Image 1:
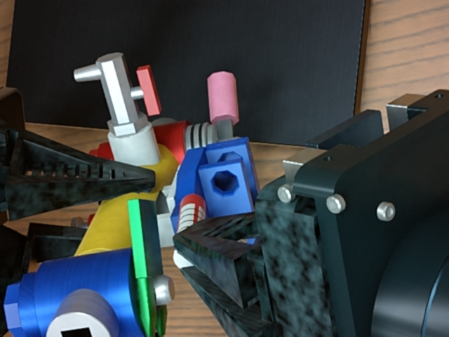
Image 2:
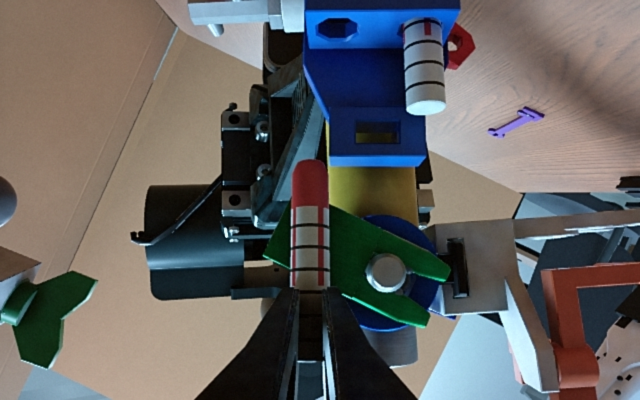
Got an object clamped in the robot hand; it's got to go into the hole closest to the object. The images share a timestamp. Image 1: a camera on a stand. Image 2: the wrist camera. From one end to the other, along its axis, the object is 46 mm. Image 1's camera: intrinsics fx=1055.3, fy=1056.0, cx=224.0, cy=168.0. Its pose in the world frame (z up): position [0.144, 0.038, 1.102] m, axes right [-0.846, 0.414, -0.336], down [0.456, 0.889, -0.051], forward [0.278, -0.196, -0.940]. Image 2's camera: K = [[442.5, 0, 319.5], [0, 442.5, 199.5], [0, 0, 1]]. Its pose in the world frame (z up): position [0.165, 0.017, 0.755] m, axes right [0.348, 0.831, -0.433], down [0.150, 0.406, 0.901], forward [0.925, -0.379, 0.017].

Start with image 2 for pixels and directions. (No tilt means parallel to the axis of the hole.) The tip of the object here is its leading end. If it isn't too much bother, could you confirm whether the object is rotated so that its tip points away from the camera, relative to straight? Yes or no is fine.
Yes
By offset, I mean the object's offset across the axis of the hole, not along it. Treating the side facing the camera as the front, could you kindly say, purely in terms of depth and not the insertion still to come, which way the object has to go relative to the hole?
Toward the front
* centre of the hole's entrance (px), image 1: (225, 183)
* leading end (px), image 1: (193, 202)
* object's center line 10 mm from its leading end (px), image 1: (192, 213)
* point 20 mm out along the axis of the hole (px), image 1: (218, 204)
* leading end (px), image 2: (310, 163)
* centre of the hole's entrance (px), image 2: (337, 29)
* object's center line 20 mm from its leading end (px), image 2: (310, 243)
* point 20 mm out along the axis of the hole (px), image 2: (338, 108)
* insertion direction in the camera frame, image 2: [0.00, -0.99, 0.15]
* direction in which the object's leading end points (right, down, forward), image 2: [0.00, -0.97, 0.25]
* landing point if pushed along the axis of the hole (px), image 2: (310, 43)
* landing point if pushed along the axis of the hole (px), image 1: (205, 169)
